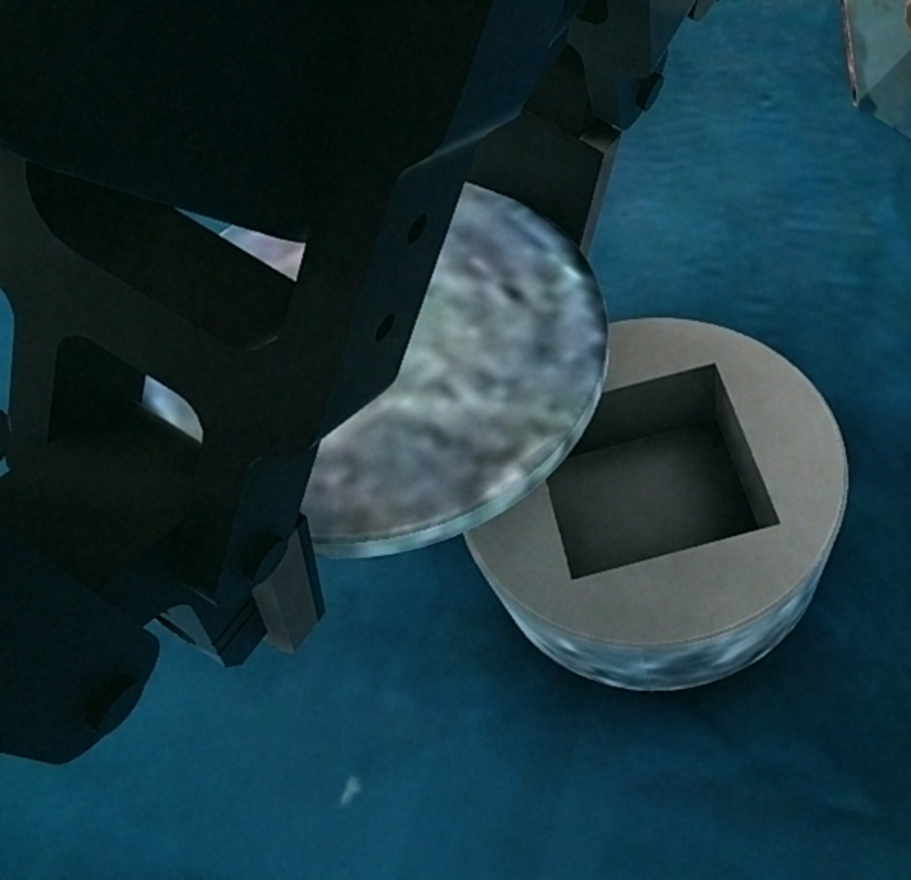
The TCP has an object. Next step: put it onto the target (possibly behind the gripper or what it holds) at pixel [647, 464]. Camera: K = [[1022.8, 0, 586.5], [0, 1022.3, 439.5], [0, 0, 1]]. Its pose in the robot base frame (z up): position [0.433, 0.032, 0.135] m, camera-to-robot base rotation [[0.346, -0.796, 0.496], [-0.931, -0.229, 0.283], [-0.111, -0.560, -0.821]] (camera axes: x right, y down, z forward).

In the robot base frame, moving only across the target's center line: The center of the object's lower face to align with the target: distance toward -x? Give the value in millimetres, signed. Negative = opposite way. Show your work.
Move to the right ≈ 33.8 mm, along [0.58, -0.82, 0.00]
Move away from the viewer ≈ -13.1 mm, along [0.82, 0.58, 0.00]
x: 33.8 × 0.58 + -13.1 × 0.82 = 8.9 mm
Answer: -8.9
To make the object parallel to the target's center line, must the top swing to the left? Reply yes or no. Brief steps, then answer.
Bottom at (377, 355)
10 mm back along its center line: (361, 306)
If it were straight, that would be at (355, 307)
The difference has a component of 5.4 px to the right
At about 7.68 px/mm, that's 5.4 / 7.68 = 0.7 mm
Its top leans asin(0.7 / 10) = 4° that way, so its bottom points to the left
Answer: yes
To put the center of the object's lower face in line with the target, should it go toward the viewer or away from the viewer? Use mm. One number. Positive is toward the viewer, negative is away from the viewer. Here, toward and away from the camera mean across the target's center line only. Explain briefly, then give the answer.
Bottom at (377, 355), target at (647, 464)
Gap along the axis ≈ 25.9 mm
Pushed straight on, it lands at (422, 456)
Its miss has a component of 68.8 px away from the viewer
Scale that way ≈ 5.24 px/mm
Offset = 68.8 / 5.24 = 13.1 mm
Answer: 13.1
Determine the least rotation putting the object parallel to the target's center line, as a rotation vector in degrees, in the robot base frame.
[-4, -2, 0]
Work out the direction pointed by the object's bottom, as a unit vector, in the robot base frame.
[-0.03, 0.07, -1.00]
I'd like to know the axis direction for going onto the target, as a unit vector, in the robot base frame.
[0.00, 0.00, -1.00]
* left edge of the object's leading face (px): (141, 408)
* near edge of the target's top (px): (711, 640)
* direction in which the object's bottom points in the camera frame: [0.04, 0.57, 0.82]
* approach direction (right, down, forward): [0.11, 0.56, 0.82]
